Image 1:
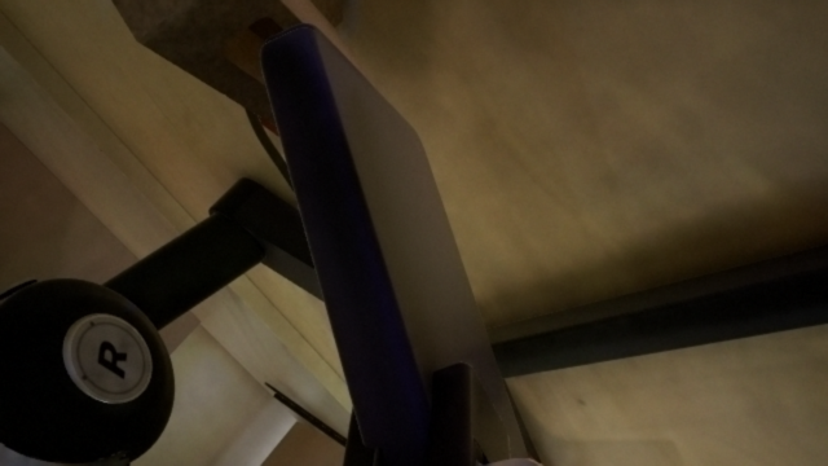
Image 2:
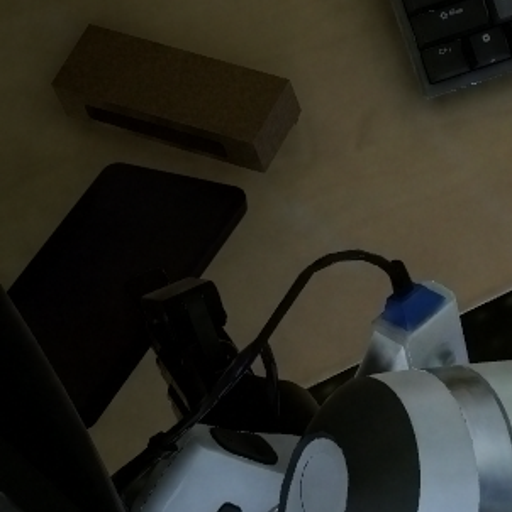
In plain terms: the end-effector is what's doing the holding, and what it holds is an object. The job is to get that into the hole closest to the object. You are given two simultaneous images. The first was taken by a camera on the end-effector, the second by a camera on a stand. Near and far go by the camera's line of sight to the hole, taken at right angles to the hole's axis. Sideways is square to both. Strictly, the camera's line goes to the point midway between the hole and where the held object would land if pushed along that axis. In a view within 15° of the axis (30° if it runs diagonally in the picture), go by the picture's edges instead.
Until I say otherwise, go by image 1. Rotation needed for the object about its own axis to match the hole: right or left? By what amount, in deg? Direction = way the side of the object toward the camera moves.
Right, 1 deg
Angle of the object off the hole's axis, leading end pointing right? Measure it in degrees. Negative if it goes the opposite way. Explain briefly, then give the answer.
Leading end at [350, 88]
50 mm back along its center line: [409, 276]
If it were straight, that would be at [463, 251]
The difference has a component of 58.2 px left
At about 4.29 px/mm, that's 58.2 / 4.29 = 13.6 mm
Its tail end leans asin(13.6 / 50) = 16° that way, so its leading end points right
Answer: 16
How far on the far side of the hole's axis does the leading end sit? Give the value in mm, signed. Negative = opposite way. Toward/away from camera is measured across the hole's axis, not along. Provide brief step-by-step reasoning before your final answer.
Image 1: leading end at [350, 88], hole at [309, 88]
Image 2: leading end at [181, 180], hole at [155, 130]
Let g be the gap along the axis, d the offset away from image 1's camera, and s the offset to the right in image 1
s ≈ 8.9 mm
In image 1 it looks 5.6 mm out along the axis: 0.9 g + 0.44 d - 0.01 s = 5.6
In image 2 it looks 25.1 mm across the axis (right is positive): -0.91 d + 0.42 s = 25.1
Solving: g = 17.8 mm, d = -23.5 mm
Answer: -23.5
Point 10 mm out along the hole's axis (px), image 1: [327, 115]
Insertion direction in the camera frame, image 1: [-0.55, -0.80, 0.23]
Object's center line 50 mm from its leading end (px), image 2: [136, 240]
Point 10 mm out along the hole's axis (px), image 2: [146, 145]
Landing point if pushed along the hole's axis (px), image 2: [197, 153]
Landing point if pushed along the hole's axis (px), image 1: [312, 34]
